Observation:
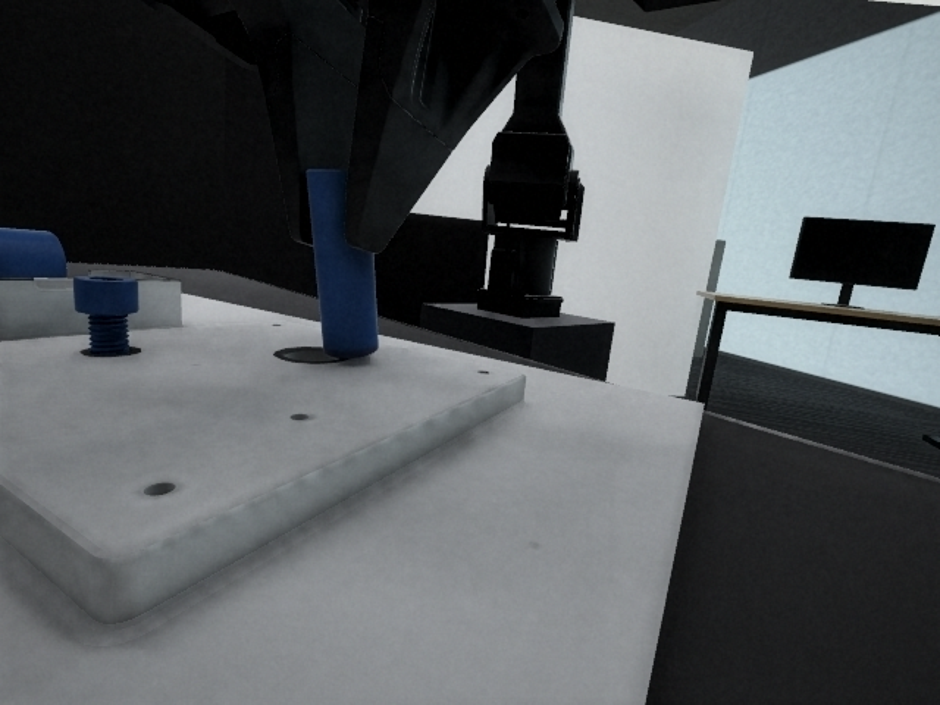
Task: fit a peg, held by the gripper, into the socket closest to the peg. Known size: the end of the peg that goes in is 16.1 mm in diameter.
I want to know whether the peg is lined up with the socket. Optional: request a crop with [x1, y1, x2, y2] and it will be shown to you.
[170, 180, 470, 480]
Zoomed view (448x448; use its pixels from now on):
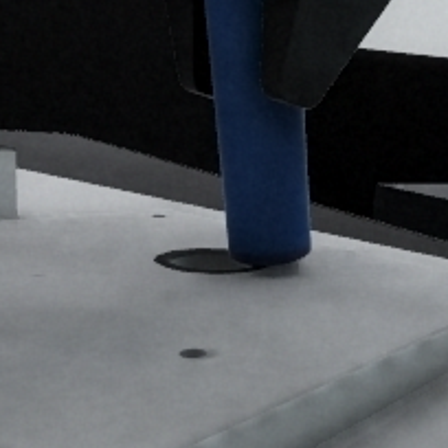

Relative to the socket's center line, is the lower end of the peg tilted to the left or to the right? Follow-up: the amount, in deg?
7° right

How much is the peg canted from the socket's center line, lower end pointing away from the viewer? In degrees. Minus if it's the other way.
+7
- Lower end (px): (271, 252)
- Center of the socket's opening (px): (214, 259)
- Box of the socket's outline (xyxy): [167, 250, 258, 270]
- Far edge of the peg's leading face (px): (269, 240)
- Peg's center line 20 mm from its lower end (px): (263, 153)
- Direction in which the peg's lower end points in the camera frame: [-0.02, 0.94, 0.35]
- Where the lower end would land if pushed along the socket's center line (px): (270, 263)
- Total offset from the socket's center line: 10.9 mm
